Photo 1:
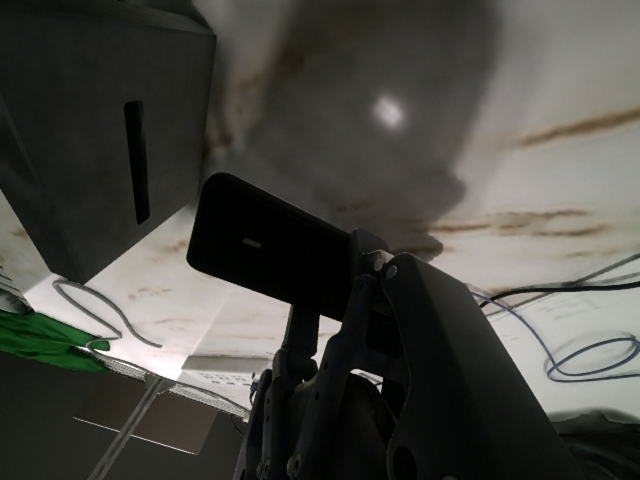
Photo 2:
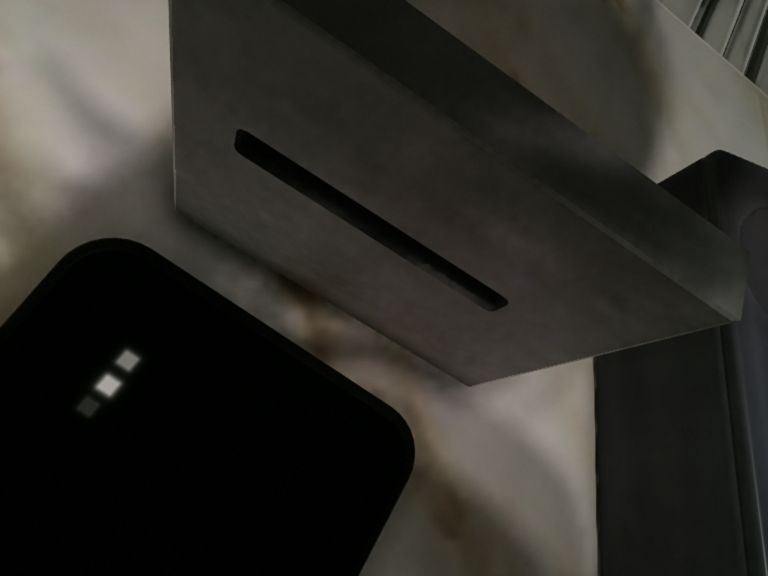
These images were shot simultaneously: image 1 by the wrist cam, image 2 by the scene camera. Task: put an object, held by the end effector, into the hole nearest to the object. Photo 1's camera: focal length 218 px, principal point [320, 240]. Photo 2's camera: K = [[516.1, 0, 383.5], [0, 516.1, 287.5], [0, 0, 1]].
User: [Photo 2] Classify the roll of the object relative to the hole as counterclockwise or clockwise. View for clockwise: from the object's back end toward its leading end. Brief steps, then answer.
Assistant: Across its leading end, its midline runs from [126, 235] to [407, 419]
Matched to the hole, that would run from [128, 237] to [411, 420]
So it's rolled about 3° clockwise
Answer: clockwise
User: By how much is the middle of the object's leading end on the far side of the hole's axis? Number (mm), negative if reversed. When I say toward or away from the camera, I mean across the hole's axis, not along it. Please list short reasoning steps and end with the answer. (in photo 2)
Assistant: Photo 2: leading end at [276, 333], hole at [374, 227]
Photo 1: leading end at [195, 222], hole at [139, 173]
Let g be the gap along the axis, d the offset away from photo 2's camera, and s the offset to the right in photo 2
s ≈ -6.6 mm
In photo 2 it looks 26.7 mm out along the axis: 0.86 g + 0.51 d + 0.02 s = 26.7
In photo 1 it looks 10.1 mm across the axis (down is positive): -0.76 d - 0.65 s = 10.1
Solving: g = 35.7 mm, d = -7.6 mm
Answer: -7.6
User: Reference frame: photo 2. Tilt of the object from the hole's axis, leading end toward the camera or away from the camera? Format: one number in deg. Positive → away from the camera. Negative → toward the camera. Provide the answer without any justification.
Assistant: -7
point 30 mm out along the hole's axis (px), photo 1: [195, 201]
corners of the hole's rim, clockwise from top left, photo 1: [123, 103], [143, 99], [149, 217], [137, 226]
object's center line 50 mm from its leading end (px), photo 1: [279, 257]
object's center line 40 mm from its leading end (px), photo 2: [139, 535]
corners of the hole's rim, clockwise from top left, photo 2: [237, 125], [512, 302], [490, 313], [233, 150]
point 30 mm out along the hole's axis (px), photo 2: [313, 335]
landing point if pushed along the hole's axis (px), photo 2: [358, 196]
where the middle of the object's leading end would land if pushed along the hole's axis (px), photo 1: [129, 190]
